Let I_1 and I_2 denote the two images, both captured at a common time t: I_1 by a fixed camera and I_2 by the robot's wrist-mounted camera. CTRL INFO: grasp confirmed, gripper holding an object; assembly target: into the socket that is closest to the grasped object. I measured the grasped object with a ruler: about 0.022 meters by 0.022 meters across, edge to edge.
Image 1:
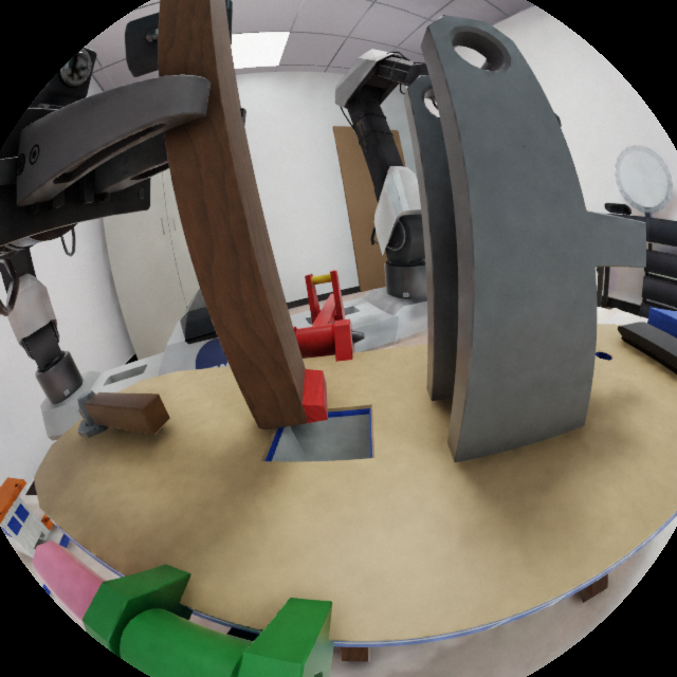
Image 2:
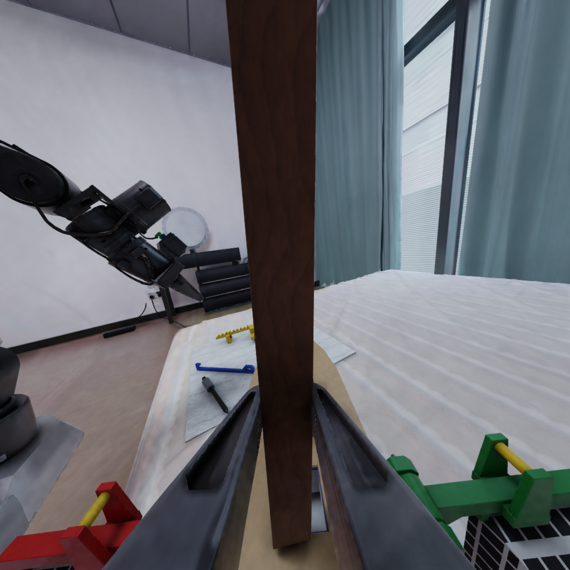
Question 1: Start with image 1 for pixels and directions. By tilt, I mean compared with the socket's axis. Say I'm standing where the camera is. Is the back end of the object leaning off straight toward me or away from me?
Toward
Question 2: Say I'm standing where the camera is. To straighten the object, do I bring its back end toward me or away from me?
Away
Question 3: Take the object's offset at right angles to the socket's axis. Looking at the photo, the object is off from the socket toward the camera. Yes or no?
No
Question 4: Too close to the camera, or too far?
Too far.
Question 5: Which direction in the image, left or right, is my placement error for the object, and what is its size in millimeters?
Left, 5.4 mm
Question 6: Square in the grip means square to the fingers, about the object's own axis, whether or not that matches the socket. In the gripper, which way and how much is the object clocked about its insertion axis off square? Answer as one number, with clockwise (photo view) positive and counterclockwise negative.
-8°
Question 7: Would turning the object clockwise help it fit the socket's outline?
Yes.
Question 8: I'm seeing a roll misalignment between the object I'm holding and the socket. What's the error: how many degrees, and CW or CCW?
7° CCW
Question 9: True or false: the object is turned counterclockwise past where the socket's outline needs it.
True
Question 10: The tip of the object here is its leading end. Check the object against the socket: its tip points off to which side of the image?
Right
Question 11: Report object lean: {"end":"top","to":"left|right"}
{"end":"top","to":"left"}
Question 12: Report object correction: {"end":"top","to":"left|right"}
{"end":"top","to":"right"}
